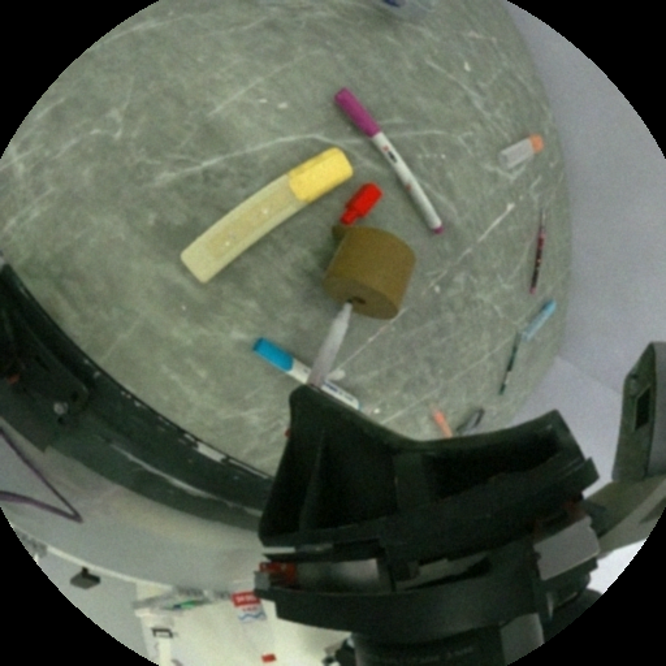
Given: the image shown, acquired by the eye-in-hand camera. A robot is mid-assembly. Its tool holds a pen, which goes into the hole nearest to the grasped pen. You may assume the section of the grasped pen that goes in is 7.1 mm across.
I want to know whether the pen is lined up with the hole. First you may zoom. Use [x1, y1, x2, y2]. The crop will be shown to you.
[290, 240, 430, 380]
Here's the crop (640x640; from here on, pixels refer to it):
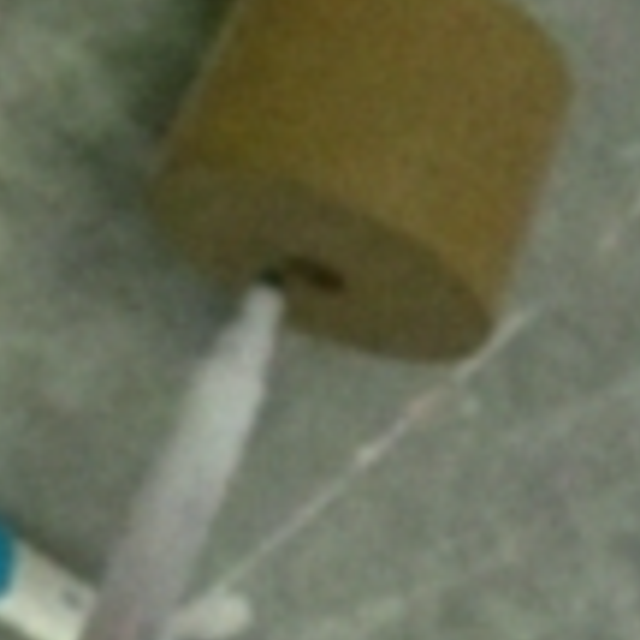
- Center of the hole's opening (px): (314, 274)
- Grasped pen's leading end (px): (276, 272)
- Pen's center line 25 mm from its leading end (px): (203, 442)
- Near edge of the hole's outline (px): (319, 262)
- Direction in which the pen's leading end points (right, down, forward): [0.39, -0.88, 0.27]
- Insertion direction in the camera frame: [0.40, -0.89, 0.21]
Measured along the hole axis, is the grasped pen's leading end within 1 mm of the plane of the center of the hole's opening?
Yes
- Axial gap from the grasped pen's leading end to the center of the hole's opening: 0 mm
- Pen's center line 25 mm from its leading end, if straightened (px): (200, 443)
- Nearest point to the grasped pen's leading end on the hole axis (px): (312, 277)
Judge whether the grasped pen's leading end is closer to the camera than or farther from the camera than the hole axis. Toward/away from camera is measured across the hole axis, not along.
Farther
